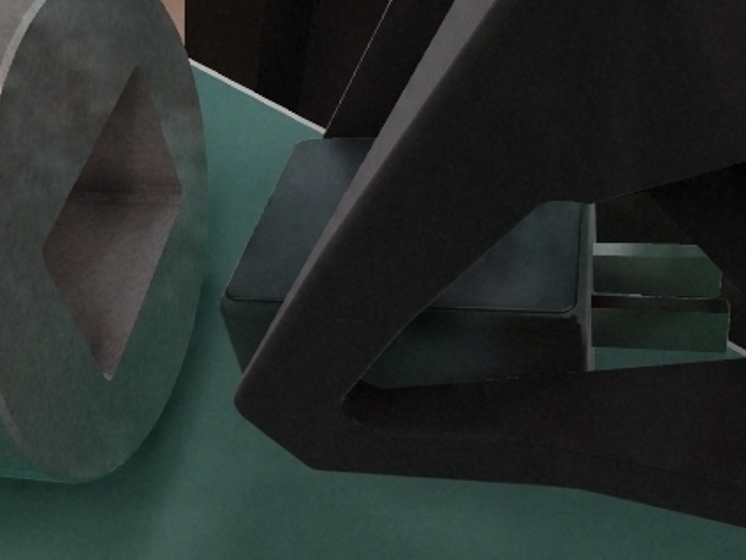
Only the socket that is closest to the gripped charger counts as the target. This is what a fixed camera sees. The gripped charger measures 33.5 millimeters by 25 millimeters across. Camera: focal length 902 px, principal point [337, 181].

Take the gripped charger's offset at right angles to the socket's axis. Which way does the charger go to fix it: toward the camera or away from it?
Toward the camera, 5.6 mm.
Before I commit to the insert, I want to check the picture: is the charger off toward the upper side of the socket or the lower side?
It's off toward the lower side in the picture.
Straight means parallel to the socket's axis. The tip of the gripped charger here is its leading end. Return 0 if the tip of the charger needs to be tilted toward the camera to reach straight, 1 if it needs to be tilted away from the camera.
0
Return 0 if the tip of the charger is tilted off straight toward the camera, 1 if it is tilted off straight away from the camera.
1
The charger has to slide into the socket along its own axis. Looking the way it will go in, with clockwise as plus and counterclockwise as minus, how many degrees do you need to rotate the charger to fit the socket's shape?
-8°
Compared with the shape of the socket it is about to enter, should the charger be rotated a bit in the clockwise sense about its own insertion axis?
No
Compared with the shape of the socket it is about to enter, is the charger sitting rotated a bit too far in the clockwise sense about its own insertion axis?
Yes
